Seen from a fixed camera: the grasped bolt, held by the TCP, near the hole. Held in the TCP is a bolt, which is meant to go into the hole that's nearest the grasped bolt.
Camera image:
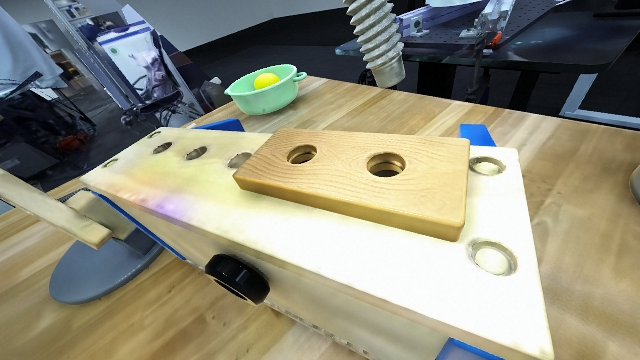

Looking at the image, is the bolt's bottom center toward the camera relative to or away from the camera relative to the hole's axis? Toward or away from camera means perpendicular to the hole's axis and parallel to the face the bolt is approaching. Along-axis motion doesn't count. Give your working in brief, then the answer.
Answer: Bottom at (391, 82), hole at (385, 163)
Gap along the axis ≈ 25.3 mm
Pushed straight in, it lands at (392, 148)
Its miss has a component of 14.9 px away from the camera
Scale that way ≈ 1.67 px/mm
Offset = 14.9 / 1.67 = 8.9 mm
So: Away

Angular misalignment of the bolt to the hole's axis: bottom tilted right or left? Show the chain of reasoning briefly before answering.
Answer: Bottom at (391, 82)
20 mm back along its center line: (369, 9)
If it were straight, that would be at (391, 1)
The difference has a component of 22.2 px left
At about 4.18 px/mm, that's 22.2 / 4.18 = 5.3 mm
Its back end leans asin(5.3 / 20) = 15° that way, so its bottom points right
So: Right

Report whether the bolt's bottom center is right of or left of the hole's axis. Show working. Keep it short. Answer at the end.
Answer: Bottom at (391, 82), hole at (385, 163)
Gap along the axis ≈ 25.3 mm
Pushed straight in, it lands at (392, 148)
Its miss has a component of 7.3 px right
Scale that way ≈ 2.82 px/mm
Offset = 7.3 / 2.82 = 2.6 mm
So: Right

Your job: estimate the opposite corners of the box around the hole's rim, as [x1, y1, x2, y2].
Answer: [366, 152, 405, 176]

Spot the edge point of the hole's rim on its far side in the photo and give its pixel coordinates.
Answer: (385, 152)

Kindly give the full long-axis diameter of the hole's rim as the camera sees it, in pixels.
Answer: 39 px

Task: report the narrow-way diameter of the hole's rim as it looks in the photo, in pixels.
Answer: 24 px

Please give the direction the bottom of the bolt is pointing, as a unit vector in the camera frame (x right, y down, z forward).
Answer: [0.46, 0.72, 0.52]

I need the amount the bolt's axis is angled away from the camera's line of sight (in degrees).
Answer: 72 deg

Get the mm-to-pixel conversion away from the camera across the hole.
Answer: 1.8

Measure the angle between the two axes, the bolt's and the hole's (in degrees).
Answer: 16 deg
